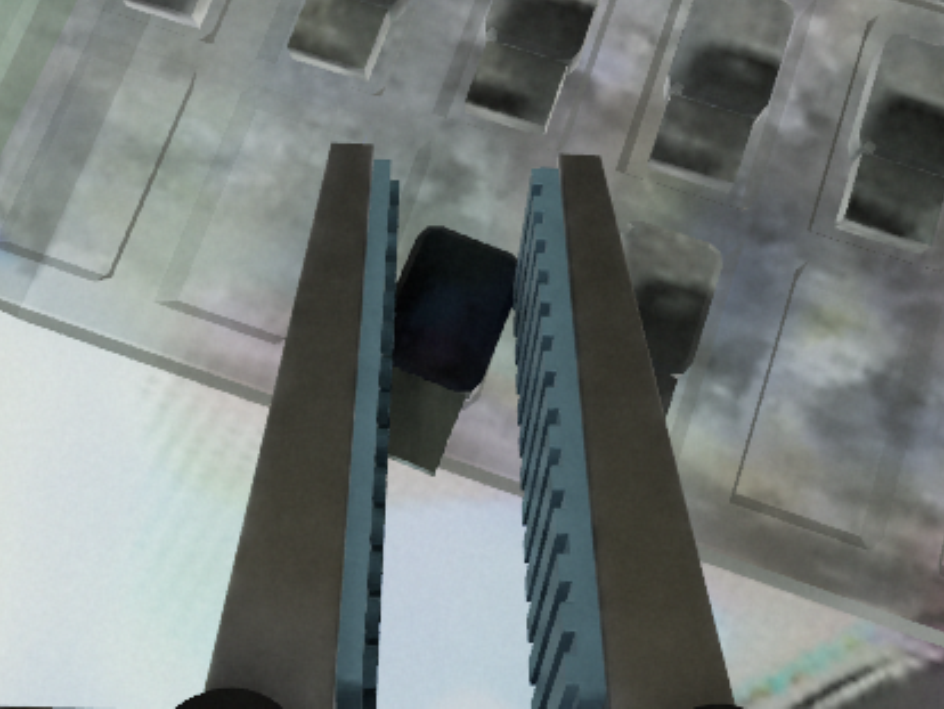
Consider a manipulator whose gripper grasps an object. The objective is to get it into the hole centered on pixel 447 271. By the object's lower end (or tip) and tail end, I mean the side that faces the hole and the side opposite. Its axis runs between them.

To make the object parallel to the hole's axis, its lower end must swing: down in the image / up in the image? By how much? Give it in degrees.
Up, 2.5 deg
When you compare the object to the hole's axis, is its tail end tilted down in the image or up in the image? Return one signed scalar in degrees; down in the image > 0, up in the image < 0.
-2.5
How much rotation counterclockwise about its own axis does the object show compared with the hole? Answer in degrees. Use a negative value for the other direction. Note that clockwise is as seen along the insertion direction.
-2.5
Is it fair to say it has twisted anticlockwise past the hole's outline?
No
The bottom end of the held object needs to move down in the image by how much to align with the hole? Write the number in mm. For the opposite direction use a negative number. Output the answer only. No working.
-12.9
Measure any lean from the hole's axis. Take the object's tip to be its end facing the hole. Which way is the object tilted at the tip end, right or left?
Left
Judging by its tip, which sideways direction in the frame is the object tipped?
Left
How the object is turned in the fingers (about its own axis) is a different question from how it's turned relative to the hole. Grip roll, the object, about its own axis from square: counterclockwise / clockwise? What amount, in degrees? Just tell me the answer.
Clockwise, 20.2 deg
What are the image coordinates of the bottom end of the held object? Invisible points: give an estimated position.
[432, 354]
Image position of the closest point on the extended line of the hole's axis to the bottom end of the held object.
[445, 256]
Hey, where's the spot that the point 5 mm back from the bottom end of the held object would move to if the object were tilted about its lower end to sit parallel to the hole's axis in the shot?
[430, 347]
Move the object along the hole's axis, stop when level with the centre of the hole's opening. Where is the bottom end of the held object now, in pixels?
[435, 364]
